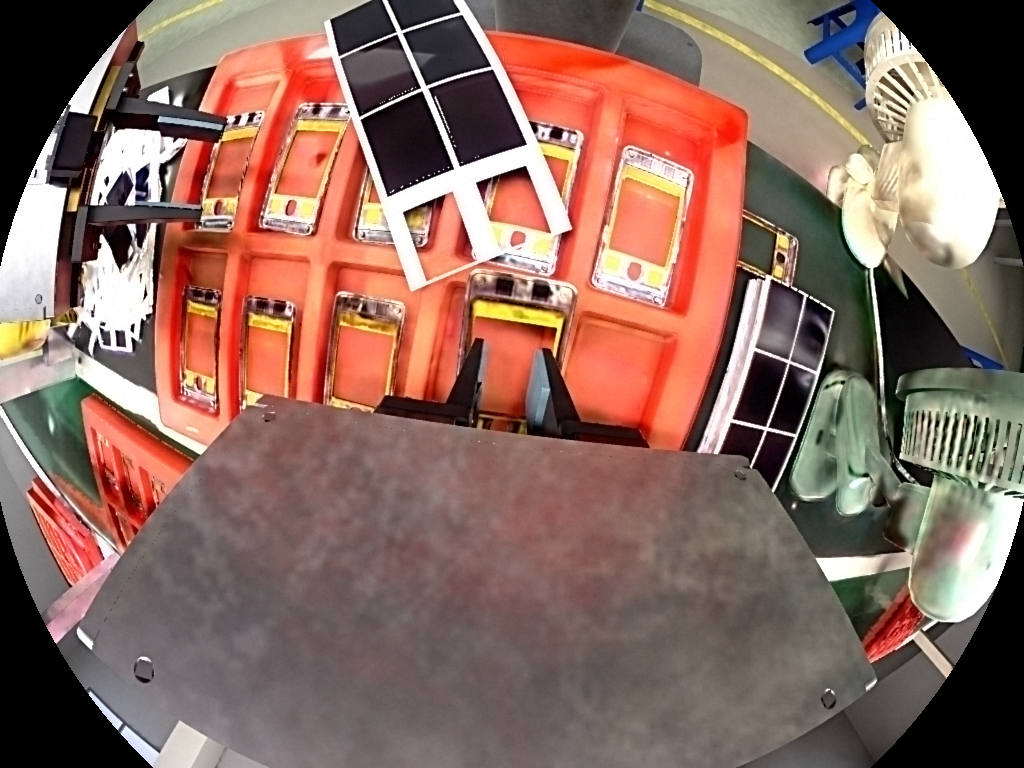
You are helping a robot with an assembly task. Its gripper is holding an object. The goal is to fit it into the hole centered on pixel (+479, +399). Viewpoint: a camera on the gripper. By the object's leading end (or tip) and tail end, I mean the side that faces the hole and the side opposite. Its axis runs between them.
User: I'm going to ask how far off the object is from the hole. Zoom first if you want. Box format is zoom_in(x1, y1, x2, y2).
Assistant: zoom_in(230, 60, 790, 620)
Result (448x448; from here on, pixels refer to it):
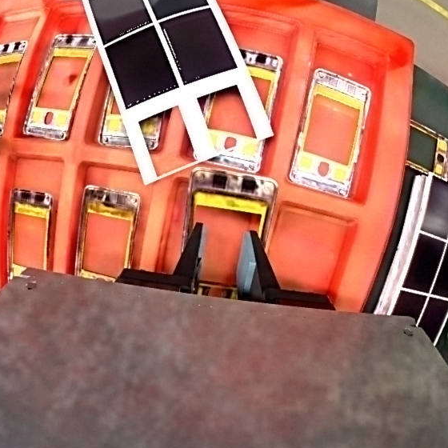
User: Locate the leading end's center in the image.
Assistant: (222, 250)
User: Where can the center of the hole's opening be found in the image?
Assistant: (199, 271)
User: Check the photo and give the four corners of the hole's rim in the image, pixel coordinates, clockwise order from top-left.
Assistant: (172, 175), (263, 194), (223, 353), (146, 336)
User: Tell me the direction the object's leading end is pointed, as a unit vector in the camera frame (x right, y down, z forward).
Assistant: [-0.01, -0.42, 0.91]
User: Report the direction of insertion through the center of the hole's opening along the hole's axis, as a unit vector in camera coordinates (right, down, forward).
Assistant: [0.00, -0.24, 0.97]
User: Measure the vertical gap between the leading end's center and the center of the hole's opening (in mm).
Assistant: 29.4
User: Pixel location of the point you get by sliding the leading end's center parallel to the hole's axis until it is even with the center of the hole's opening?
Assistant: (222, 241)
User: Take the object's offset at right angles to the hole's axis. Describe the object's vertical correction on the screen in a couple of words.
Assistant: Move it down
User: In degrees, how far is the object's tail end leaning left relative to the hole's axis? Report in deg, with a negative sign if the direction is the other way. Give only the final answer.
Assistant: -1
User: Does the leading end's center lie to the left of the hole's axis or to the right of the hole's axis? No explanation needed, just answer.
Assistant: Right
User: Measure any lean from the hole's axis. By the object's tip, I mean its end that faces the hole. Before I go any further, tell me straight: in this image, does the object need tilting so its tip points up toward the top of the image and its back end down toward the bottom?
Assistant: No
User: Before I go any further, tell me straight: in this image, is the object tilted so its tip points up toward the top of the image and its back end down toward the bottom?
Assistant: Yes
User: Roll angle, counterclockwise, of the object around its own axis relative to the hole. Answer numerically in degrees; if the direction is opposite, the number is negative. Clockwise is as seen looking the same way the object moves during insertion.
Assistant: +3
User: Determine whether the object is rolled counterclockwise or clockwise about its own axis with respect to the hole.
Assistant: Counterclockwise
